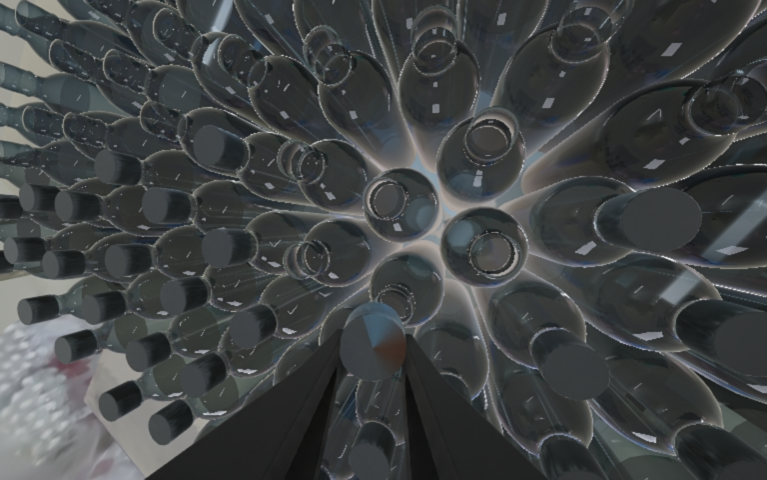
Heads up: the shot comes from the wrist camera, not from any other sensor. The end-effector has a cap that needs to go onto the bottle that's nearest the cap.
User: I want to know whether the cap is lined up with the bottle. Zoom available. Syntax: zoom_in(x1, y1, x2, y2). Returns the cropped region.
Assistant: zoom_in(320, 270, 440, 390)
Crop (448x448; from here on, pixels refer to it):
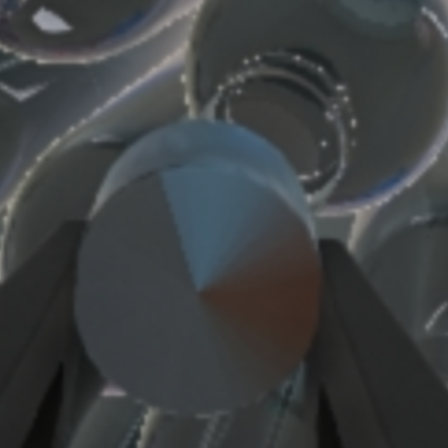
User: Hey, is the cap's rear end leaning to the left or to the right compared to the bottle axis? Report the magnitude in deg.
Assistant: 16° right
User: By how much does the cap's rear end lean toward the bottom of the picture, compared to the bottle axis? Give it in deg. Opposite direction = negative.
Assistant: -2
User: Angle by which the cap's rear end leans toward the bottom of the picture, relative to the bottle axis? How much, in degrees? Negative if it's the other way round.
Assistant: -2
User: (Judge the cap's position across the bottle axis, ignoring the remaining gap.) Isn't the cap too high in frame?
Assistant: Yes
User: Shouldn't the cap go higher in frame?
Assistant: No
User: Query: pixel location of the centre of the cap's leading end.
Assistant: [202, 228]
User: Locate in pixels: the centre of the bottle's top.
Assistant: [259, 162]
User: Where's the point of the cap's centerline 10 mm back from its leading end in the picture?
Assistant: [199, 263]
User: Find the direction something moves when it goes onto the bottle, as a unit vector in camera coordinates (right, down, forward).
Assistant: [0.26, -0.06, 0.96]
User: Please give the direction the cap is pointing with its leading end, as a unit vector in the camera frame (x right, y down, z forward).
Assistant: [-0.01, -0.02, 1.00]
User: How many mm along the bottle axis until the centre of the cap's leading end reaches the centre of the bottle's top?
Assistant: 30 mm
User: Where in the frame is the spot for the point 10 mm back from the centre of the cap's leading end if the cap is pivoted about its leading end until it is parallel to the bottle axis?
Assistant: [176, 265]
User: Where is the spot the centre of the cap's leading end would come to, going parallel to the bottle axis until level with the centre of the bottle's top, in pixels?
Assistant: [257, 147]
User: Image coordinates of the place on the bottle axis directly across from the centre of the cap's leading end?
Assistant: [203, 247]
